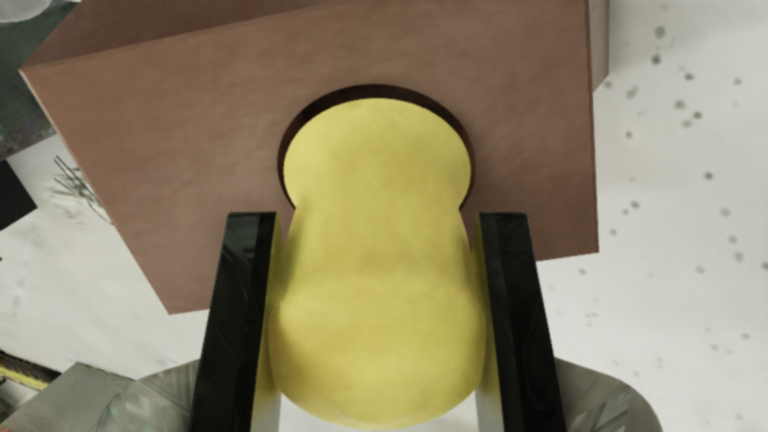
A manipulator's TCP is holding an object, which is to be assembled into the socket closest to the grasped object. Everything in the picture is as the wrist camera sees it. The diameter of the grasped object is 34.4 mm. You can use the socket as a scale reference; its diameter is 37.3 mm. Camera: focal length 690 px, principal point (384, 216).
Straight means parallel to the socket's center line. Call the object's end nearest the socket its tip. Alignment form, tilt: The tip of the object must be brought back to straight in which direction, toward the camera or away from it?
The tip must be brought back 3° away from the camera.

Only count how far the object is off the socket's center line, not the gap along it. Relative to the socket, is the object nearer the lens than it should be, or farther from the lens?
Nearer

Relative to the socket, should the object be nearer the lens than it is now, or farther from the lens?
Farther

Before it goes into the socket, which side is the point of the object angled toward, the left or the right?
It's angled toward the left.

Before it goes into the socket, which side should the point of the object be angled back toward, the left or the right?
It should be angled back toward the right.
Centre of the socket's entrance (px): (376, 172)
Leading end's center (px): (377, 175)
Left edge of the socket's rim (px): (277, 167)
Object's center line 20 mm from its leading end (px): (377, 252)
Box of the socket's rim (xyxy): [277, 83, 475, 246]
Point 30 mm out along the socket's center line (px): (370, 286)
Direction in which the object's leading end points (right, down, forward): [-0.01, -0.67, 0.74]
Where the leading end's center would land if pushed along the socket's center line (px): (377, 169)
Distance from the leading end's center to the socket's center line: 0.7 mm
